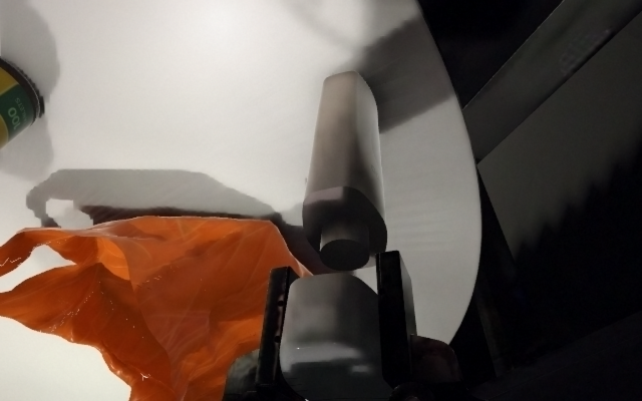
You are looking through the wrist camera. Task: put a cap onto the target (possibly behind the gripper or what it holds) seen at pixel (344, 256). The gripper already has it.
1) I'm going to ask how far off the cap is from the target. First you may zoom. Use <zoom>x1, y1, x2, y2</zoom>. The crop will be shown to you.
<zoom>230, 181, 450, 401</zoom>
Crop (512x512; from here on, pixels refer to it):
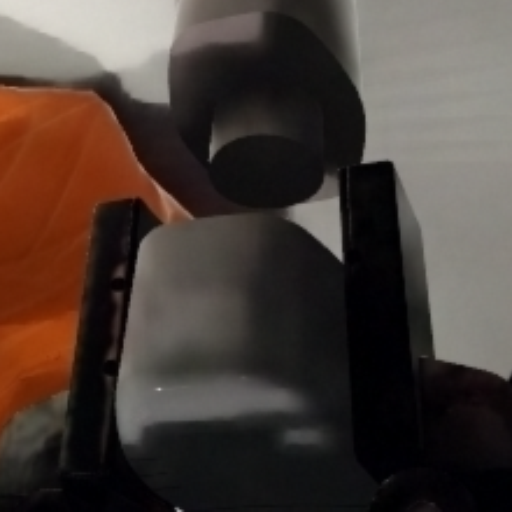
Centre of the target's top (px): (265, 174)
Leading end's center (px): (259, 314)
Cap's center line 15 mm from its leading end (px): (253, 422)
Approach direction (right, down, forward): [0.08, -0.67, 0.74]
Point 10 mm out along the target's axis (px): (263, 227)
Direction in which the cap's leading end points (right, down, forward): [0.09, -0.68, 0.73]
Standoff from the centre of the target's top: 23.3 mm
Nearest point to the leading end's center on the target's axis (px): (259, 308)
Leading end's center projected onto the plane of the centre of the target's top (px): (266, 181)
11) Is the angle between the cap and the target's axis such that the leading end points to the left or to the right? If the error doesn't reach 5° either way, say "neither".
neither
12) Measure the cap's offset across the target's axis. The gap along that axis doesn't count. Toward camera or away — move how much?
1.6 mm toward the camera.
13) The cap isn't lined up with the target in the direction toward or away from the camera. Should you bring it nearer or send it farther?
Nearer
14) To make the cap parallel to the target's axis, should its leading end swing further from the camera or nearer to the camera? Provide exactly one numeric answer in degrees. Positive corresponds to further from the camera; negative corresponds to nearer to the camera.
1
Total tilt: 1°
